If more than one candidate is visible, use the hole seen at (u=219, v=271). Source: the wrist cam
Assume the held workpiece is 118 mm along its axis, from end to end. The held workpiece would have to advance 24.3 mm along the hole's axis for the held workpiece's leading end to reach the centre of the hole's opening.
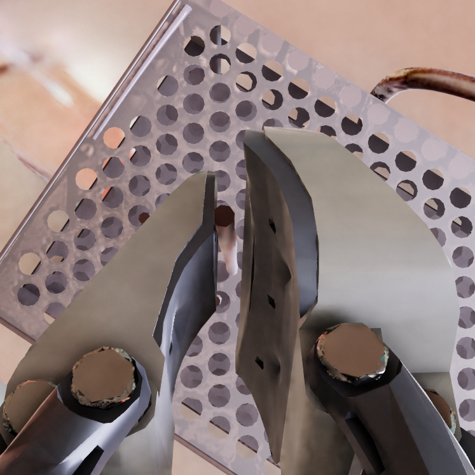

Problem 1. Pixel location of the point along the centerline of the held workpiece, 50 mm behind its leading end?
(230, 256)

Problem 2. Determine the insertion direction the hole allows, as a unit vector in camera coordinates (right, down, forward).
[-0.02, 0.11, 0.99]

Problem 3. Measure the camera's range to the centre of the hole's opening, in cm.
25.1 cm

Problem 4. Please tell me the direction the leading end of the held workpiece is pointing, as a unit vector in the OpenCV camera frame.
[0.01, 0.18, 0.98]

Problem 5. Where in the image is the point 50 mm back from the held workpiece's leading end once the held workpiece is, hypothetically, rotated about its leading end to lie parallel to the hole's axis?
(235, 269)

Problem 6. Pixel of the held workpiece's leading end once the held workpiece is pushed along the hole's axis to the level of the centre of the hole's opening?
(231, 270)

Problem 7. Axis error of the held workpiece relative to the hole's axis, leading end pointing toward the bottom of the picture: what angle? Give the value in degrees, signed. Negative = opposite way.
3.9

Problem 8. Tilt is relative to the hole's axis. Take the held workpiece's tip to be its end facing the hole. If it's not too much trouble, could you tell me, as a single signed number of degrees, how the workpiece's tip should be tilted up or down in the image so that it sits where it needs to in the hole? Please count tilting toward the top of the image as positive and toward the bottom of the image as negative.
+3.9°

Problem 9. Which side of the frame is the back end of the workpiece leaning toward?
Left

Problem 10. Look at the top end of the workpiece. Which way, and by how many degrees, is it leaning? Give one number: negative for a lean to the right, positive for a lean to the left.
+1.6°
